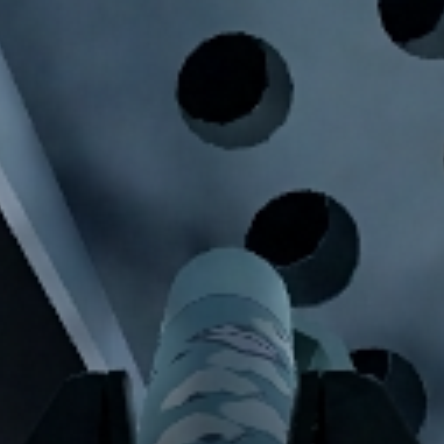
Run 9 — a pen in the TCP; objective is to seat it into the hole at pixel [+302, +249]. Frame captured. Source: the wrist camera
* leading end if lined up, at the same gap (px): (303, 251)
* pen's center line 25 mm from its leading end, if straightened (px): (249, 344)
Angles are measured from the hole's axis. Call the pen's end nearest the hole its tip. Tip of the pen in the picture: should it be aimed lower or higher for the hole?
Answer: higher
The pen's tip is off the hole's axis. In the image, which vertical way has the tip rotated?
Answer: Down
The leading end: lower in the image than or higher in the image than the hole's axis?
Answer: lower
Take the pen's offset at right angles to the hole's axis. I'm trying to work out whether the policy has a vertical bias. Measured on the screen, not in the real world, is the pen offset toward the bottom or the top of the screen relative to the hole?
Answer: Bottom
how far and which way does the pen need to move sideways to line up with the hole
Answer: 7.3 mm right
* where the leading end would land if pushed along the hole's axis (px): (229, 283)
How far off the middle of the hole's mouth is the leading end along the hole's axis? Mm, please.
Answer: Hard to tell when looking along the axis: probably 0 to 13 mm. A look from the side would settle it.
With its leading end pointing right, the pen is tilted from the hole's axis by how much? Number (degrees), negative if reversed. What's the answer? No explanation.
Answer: +4.6
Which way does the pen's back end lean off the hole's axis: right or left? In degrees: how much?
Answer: 4.6 degrees left
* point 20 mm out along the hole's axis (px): (326, 289)
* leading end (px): (229, 285)
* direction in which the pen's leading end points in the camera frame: [0.00, 0.07, 1.00]
